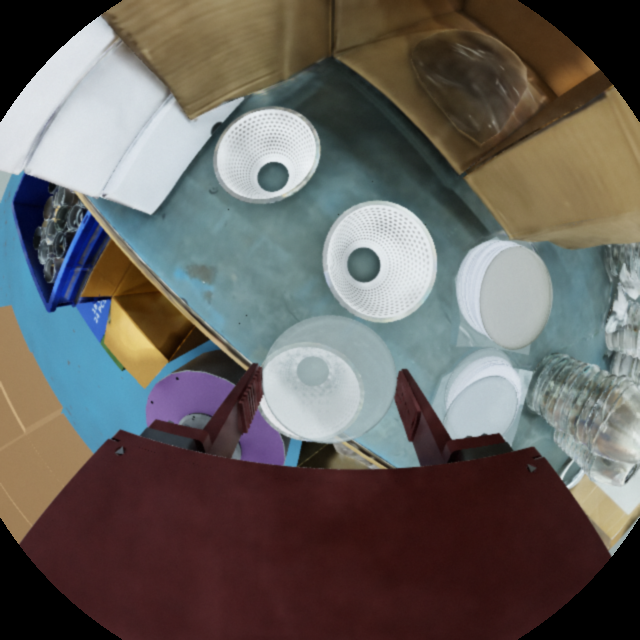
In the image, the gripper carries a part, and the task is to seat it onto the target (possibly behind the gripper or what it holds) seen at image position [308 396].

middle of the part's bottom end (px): (329, 383)
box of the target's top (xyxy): [253, 342, 364, 441]
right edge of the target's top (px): (364, 401)
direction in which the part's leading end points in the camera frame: [0.04, -0.06, 1.00]
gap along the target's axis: 10.8 mm
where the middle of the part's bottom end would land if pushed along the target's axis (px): (329, 376)
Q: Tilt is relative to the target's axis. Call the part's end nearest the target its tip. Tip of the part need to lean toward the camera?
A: Yes
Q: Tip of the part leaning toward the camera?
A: No
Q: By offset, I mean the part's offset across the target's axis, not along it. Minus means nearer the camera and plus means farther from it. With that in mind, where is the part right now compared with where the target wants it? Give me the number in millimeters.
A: -16.3 mm
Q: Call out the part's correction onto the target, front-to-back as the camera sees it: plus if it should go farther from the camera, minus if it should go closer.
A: +16.3 mm
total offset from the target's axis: 20.7 mm
